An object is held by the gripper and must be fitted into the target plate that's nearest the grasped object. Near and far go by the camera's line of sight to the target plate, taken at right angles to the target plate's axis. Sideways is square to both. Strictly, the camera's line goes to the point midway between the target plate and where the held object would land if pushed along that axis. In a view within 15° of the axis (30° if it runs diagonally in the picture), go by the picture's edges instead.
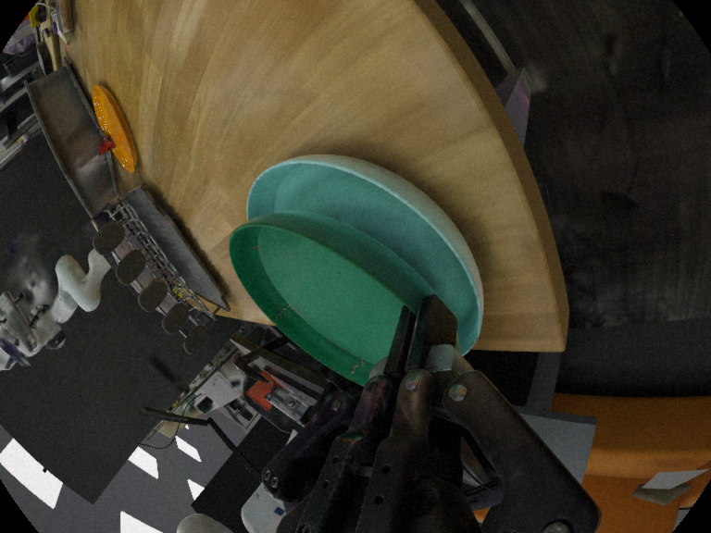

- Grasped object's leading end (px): (346, 307)
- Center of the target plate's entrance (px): (345, 287)
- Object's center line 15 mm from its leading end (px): (335, 323)
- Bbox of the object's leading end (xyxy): [257, 209, 459, 372]
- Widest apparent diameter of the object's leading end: 235 px
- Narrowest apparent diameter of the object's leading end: 108 px
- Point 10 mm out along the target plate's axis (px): (337, 297)
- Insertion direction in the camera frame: [0.53, -0.66, 0.54]
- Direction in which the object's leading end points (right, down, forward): [0.52, -0.67, 0.53]
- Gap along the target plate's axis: 3.9 mm
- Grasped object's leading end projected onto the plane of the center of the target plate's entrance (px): (349, 303)

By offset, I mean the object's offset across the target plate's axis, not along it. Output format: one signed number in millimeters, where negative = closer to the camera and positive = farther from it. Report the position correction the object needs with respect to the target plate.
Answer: -16.7

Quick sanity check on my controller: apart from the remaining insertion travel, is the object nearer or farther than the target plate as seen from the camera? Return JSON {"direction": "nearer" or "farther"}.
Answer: {"direction": "farther"}
